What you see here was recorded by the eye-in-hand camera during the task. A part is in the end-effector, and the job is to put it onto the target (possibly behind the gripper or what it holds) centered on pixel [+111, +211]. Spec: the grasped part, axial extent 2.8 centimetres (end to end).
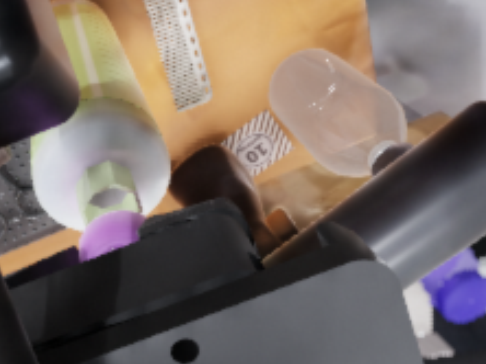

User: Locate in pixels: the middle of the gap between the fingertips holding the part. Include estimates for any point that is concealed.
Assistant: (120, 248)
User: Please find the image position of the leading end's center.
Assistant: (119, 241)
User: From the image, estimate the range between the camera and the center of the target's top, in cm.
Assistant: 18.8 cm
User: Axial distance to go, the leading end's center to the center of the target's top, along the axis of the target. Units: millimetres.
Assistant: 5.8 mm
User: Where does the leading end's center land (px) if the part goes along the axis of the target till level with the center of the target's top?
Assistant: (116, 230)
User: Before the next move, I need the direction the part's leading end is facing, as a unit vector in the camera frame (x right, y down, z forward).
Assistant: [-0.17, -0.48, 0.86]
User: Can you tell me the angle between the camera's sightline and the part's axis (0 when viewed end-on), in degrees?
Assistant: 41 degrees
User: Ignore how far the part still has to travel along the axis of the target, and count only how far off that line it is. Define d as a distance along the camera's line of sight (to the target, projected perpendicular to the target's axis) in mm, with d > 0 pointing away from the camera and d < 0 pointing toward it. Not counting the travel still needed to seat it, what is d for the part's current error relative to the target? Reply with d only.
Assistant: 8.8
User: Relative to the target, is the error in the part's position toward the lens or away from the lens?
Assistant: Away from the lens
